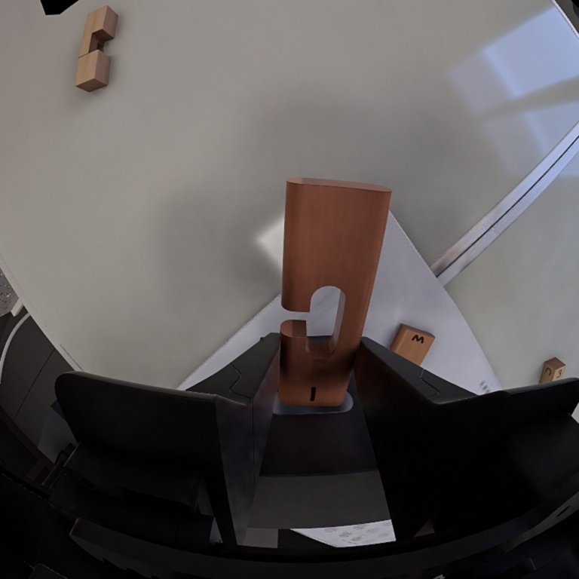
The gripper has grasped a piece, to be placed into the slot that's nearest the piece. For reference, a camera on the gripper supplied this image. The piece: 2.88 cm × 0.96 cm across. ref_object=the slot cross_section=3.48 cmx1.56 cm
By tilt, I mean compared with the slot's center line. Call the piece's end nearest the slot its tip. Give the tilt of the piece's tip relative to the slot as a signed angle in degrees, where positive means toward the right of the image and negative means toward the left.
-5°
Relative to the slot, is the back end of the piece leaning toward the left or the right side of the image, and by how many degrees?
Toward the right side, 5 degrees
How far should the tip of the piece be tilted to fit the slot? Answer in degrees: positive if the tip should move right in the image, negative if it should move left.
+5°
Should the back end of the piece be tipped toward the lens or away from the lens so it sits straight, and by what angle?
Away from the lens, 15°
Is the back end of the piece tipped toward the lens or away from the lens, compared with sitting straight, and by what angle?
Toward the lens, 15°
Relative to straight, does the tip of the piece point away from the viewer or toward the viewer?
away
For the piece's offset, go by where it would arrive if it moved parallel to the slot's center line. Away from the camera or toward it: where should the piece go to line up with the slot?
Away from it
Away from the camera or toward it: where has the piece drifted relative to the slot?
Toward it
